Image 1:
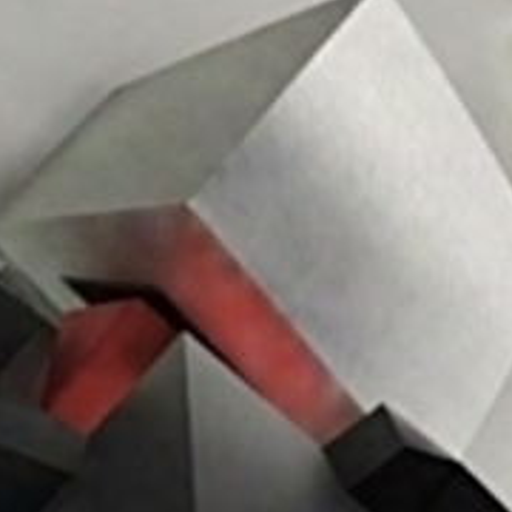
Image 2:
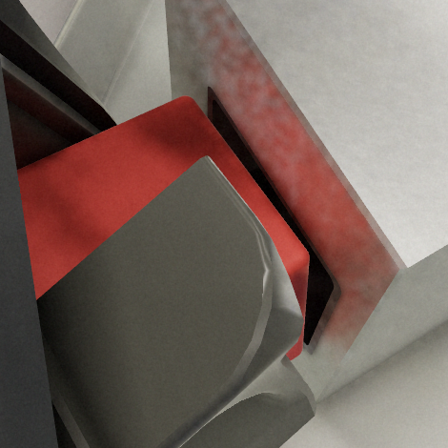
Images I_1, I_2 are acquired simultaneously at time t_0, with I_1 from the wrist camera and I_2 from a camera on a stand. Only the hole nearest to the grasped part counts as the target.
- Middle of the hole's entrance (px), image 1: (173, 355)
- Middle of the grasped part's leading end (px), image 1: (174, 368)
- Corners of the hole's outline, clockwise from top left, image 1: (66, 282), (160, 292), (296, 437), (182, 400)
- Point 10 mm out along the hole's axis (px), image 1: (139, 398)
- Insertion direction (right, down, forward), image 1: [0.62, -0.71, 0.33]
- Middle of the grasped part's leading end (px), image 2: (251, 229)
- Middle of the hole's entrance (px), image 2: (264, 232)
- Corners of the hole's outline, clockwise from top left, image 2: (212, 95), (335, 284), (307, 347), (211, 194)
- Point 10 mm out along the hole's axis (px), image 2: (213, 259)
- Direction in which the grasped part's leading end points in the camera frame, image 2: [0.80, -0.45, 0.40]
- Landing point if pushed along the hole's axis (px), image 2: (264, 222)
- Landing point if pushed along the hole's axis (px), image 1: (183, 357)
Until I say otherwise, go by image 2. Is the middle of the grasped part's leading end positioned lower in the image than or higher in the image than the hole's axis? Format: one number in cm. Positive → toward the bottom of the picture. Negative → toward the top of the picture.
-0.15
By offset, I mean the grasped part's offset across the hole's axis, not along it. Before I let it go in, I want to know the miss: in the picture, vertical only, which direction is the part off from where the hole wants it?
Up
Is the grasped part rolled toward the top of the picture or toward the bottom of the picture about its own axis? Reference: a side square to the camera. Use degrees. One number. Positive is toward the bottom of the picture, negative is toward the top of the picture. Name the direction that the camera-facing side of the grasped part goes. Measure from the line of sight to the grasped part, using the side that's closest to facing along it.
-27
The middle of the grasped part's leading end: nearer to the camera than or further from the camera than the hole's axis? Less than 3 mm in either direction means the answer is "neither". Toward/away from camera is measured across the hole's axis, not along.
Nearer
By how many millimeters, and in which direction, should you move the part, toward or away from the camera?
3.7 mm away from the camera
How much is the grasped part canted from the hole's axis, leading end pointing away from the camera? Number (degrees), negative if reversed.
1
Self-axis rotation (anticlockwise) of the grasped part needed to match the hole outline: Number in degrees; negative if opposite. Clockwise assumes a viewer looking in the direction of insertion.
-9
